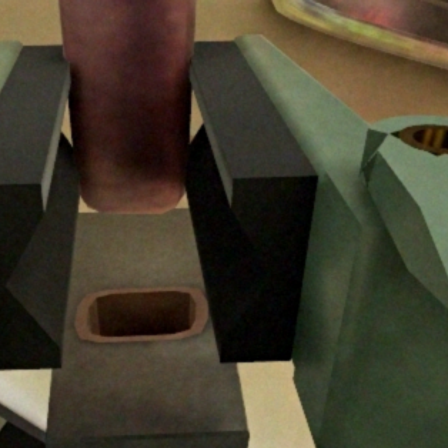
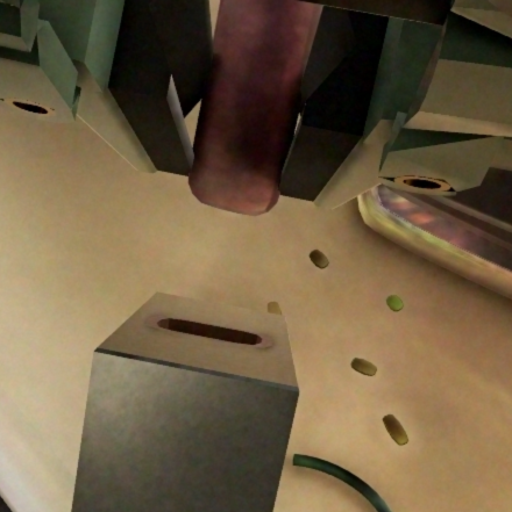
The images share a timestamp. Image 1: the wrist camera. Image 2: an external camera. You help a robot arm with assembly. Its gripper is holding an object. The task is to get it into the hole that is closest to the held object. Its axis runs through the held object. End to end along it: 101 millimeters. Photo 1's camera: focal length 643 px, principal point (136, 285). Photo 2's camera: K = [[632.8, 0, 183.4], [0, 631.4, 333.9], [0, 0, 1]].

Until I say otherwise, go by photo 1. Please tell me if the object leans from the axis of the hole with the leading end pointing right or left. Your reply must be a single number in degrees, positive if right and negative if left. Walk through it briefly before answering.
Leading end at (136, 205)
30 mm back along its center line: (130, 32)
If it were straight, that would be at (127, 32)
The difference has a component of 2.8 px right
At about 7.16 px/mm, that's 2.8 / 7.16 = 0.4 mm
Its back end leans asin(0.4 / 30) = 1° that way, so its leading end points left
So: -1
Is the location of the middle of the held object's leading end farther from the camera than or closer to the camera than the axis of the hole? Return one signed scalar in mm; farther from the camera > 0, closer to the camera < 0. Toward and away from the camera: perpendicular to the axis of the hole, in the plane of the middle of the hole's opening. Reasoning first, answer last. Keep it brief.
Photo 1: leading end at (136, 205), hole at (141, 313)
Photo 2: leading end at (231, 211), hole at (209, 331)
Let g be the gap along the axis, d the offset away from photo 1's camera, and s the offset to the right in photo 1
s ≈ -0.2 mm
In photo 1 it looks 18.5 mm out along the axis: 0.69 g + 0.72 d = 18.5
In photo 2 it looks 24.0 mm out along the axis: 0.98 g + 0.22 d - 0.01 s = 24.0
Solving: g = 23.9 mm, d = 2.8 mm
So: 2.8
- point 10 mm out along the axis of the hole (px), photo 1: (140, 275)
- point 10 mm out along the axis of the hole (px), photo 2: (218, 283)
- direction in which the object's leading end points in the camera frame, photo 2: [-0.18, 0.95, 0.24]
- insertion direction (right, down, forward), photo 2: [-0.17, 0.96, 0.23]
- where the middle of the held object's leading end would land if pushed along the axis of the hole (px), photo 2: (210, 328)
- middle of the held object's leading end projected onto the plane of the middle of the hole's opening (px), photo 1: (140, 303)
